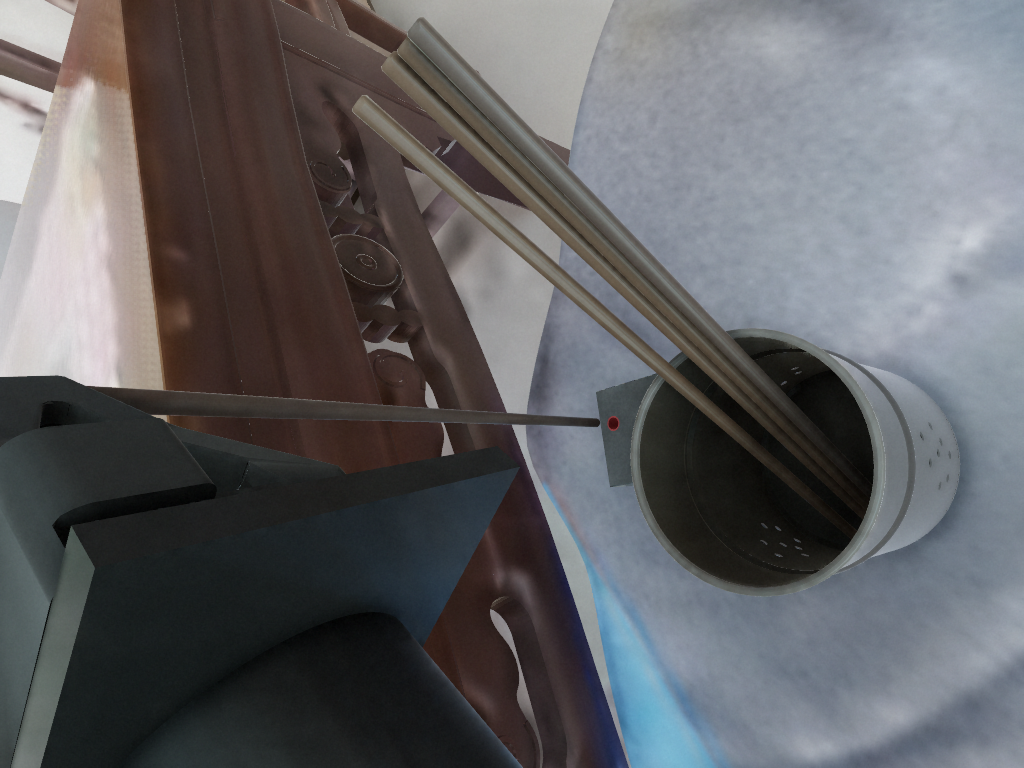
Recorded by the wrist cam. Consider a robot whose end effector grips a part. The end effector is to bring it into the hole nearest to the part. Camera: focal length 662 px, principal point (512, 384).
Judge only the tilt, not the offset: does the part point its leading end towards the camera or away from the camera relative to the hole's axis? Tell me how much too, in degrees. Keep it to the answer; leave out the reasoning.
0°

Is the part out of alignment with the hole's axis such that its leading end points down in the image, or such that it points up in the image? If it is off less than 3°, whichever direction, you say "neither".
neither

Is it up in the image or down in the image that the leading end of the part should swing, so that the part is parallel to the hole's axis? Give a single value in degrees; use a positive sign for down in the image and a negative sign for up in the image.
0

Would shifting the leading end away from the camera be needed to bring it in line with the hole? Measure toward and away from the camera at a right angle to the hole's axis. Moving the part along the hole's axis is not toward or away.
No

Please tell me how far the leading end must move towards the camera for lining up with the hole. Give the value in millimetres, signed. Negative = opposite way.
2.7
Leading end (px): (597, 422)
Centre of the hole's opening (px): (613, 423)
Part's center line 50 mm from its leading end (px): (517, 419)
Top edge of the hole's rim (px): (613, 417)
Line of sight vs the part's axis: 38°
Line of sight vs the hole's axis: 37°
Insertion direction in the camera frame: [0.72, 0.08, 0.69]
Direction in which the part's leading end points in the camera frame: [0.72, 0.07, 0.70]
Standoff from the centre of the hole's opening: 7.9 mm
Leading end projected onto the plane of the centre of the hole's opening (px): (608, 423)
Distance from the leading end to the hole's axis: 2.7 mm
